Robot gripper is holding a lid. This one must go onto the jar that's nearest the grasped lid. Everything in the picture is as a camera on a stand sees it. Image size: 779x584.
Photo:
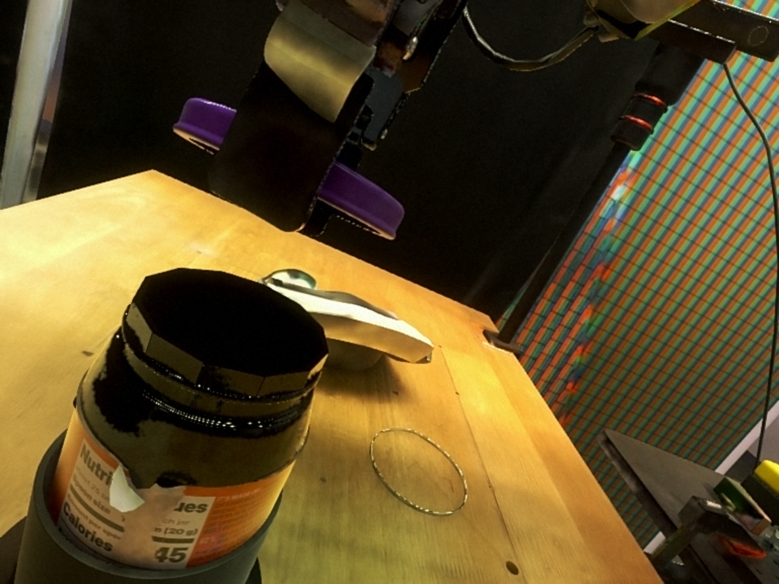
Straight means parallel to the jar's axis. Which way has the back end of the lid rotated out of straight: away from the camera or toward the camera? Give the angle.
Away from the camera, 13°

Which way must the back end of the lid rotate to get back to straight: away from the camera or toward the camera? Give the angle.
Toward the camera, 13°

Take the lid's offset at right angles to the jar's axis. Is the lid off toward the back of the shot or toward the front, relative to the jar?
Toward the back

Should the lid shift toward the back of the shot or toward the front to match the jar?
Toward the front

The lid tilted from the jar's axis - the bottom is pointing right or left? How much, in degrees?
Left, 3°
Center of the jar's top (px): x=240, y=315
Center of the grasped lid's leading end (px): x=290, y=190
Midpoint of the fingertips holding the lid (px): x=268, y=238
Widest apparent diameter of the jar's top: 201 px
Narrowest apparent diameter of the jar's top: 93 px
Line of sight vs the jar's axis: 62°
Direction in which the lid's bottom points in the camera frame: [-0.43, 0.90, 0.07]
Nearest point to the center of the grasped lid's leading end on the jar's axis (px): x=289, y=191
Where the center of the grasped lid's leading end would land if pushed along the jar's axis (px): x=242, y=311
